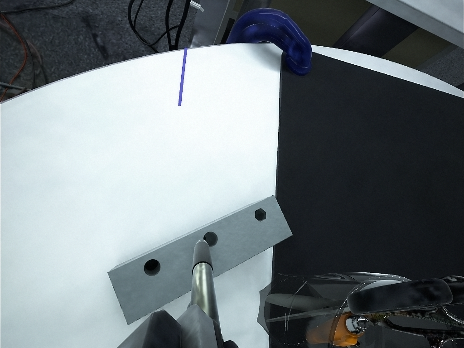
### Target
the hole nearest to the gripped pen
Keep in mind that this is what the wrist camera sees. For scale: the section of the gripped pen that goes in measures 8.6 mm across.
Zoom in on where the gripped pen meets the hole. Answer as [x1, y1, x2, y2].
[140, 190, 240, 290]
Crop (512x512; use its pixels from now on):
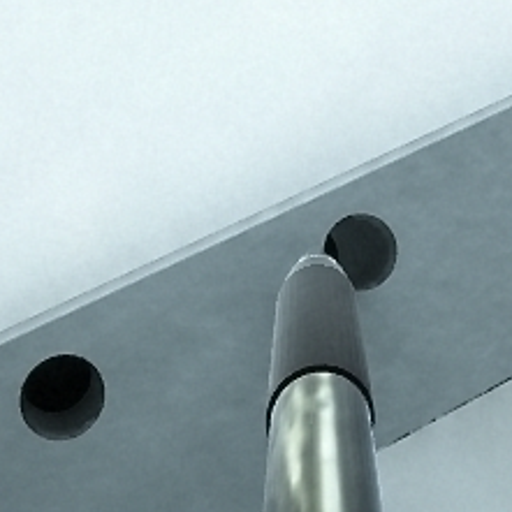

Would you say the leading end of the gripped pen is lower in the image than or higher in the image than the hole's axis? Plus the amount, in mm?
lower, 0.4 mm

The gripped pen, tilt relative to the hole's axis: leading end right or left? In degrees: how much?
right, 10 degrees

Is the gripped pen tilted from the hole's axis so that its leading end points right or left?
right

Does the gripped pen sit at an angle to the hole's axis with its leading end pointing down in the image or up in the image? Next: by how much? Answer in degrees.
up, 12 degrees

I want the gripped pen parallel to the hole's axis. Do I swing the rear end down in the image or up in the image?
up

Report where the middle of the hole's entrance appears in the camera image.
(360, 252)

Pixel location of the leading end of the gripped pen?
(315, 254)

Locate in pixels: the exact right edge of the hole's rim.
(397, 252)

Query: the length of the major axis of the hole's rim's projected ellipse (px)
78 px

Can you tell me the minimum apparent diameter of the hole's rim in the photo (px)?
73 px

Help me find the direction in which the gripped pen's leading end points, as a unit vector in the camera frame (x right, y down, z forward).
[-0.11, 0.04, 0.99]

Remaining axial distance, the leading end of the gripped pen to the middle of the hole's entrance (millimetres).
Can't tell exactly when looking along the axis: roughly 3 to 23 mm. A look from the side would settle it.

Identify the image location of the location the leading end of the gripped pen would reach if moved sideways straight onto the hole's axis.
(371, 251)

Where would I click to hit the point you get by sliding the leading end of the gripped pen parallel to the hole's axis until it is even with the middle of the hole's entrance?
(306, 255)
